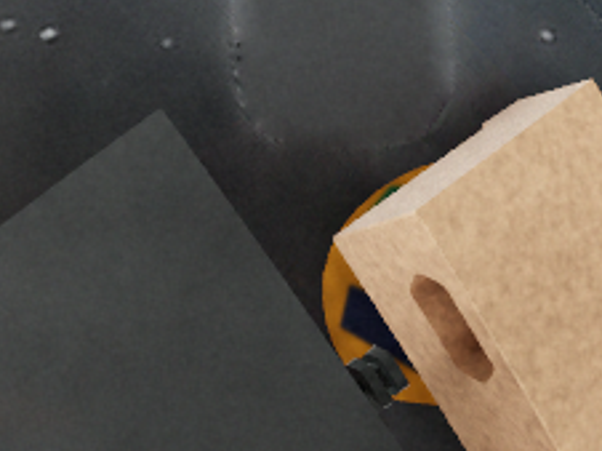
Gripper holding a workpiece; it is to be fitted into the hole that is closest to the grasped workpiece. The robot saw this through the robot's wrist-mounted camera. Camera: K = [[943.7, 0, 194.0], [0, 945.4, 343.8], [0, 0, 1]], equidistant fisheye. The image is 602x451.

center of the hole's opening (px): (451, 329)
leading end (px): (389, 367)
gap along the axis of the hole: 15.8 mm
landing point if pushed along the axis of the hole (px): (449, 319)

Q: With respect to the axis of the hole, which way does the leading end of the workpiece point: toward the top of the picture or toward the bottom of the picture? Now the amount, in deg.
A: 1° up

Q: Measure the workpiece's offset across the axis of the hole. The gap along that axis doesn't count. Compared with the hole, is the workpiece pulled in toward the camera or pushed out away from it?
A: Pulled in

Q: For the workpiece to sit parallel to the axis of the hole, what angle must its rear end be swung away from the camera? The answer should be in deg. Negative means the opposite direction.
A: 0

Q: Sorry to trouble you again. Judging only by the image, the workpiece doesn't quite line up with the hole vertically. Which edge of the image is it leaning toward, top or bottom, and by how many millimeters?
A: Top, 1.7 mm

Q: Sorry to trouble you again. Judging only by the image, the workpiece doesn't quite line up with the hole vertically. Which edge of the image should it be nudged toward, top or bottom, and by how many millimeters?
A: Bottom, 1.7 mm
